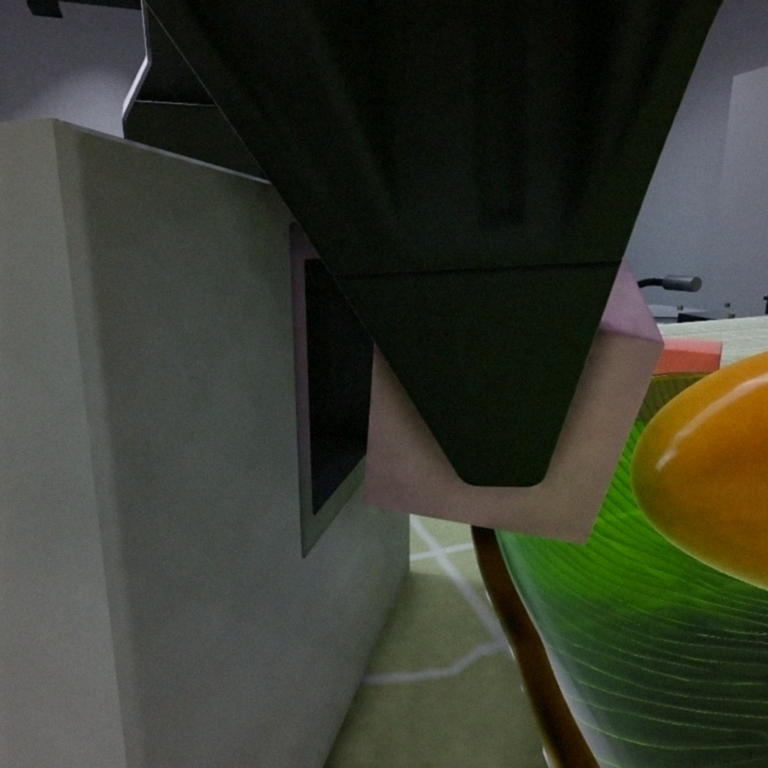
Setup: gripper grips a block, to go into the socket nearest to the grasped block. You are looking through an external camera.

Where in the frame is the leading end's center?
(384, 353)

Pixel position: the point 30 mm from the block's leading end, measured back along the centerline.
(577, 383)

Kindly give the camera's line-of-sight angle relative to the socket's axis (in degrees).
72°

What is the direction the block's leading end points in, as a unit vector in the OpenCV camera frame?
[-0.98, -0.15, 0.10]

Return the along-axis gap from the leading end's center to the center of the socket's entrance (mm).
6.2 mm

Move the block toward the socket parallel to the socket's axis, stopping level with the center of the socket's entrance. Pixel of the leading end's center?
(348, 352)

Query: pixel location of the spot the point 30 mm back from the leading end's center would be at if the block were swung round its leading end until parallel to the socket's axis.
(584, 360)

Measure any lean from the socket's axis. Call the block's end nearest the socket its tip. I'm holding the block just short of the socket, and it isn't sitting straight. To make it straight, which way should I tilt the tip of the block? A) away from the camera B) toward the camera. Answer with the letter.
A

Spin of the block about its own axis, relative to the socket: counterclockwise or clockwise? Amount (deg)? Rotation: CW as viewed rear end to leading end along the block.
counterclockwise, 20°

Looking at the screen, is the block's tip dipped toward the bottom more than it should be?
No

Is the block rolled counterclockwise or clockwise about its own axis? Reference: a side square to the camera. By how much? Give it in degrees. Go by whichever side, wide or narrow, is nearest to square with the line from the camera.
counterclockwise, 30°
